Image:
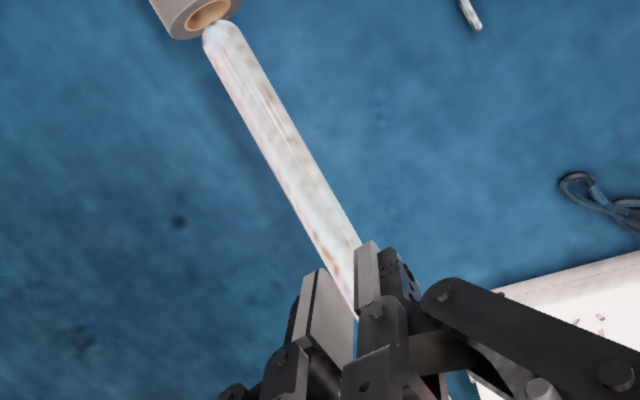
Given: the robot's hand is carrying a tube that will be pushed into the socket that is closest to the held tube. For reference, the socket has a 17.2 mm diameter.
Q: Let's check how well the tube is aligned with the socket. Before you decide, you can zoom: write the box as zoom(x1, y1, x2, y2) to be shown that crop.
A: zoom(110, 0, 290, 180)
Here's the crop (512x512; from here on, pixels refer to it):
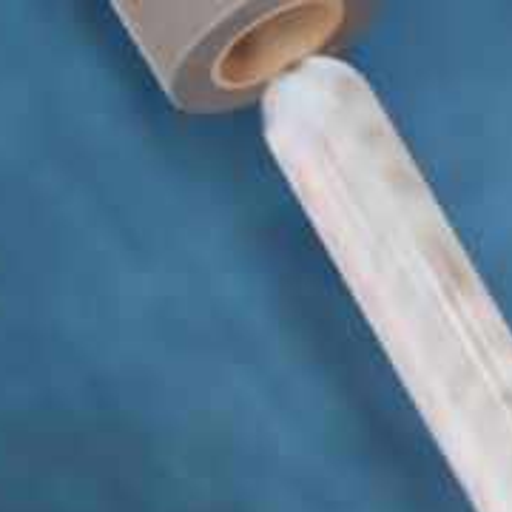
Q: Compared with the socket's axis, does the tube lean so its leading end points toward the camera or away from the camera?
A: away
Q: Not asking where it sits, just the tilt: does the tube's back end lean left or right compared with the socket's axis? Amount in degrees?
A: left, 1°
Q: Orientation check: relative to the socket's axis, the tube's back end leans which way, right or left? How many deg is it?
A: left, 1°
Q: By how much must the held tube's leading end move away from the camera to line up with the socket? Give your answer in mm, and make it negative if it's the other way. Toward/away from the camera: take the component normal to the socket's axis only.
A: 2.8
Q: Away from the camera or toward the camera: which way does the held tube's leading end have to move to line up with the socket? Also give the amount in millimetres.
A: away, 2.8 mm
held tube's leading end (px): (292, 68)
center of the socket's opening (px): (277, 43)
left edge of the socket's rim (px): (221, 77)
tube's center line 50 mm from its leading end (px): (481, 400)
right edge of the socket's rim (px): (334, 9)
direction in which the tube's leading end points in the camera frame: [-0.49, -0.87, 0.06]
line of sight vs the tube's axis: 65°
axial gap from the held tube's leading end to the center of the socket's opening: 4.8 mm
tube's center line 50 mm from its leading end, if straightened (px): (492, 399)
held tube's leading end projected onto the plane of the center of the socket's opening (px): (273, 36)
